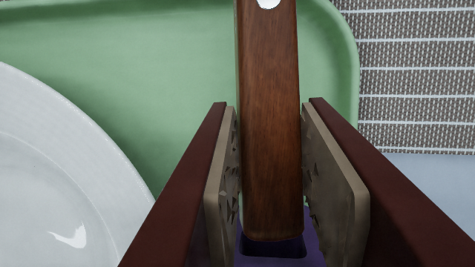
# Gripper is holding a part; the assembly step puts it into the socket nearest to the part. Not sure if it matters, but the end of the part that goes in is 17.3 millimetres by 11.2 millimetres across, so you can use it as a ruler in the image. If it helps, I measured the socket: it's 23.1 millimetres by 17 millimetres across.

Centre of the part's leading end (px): [271, 234]
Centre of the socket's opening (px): [271, 242]
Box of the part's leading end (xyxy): [245, 225, 299, 245]
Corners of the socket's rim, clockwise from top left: [242, 228], [303, 230], [307, 259], [235, 255]
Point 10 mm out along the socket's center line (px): [271, 215]
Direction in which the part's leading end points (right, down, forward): [0.05, 0.99, 0.14]
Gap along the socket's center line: 12.2 mm
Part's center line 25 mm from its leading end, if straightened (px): [269, 150]
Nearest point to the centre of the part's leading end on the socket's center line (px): [270, 209]
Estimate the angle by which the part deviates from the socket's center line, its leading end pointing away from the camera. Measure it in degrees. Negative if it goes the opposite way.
-2
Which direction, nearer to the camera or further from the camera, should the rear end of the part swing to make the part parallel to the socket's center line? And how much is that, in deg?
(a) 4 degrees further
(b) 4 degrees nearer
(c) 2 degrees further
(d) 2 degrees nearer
d
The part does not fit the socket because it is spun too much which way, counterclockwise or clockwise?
counterclockwise
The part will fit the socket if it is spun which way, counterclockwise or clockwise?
clockwise
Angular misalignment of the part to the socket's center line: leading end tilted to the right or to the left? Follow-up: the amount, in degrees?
0 degrees
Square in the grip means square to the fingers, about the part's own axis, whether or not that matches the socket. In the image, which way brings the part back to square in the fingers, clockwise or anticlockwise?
clockwise
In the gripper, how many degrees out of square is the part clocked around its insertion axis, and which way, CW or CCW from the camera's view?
8° CCW
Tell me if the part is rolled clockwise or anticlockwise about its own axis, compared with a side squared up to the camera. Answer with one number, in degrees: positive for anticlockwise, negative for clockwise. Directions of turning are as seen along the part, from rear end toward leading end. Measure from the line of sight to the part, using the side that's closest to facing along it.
+10
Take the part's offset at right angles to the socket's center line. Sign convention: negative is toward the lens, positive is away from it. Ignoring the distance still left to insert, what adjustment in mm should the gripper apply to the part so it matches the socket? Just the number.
15.7
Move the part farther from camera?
Yes
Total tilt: 2 degrees
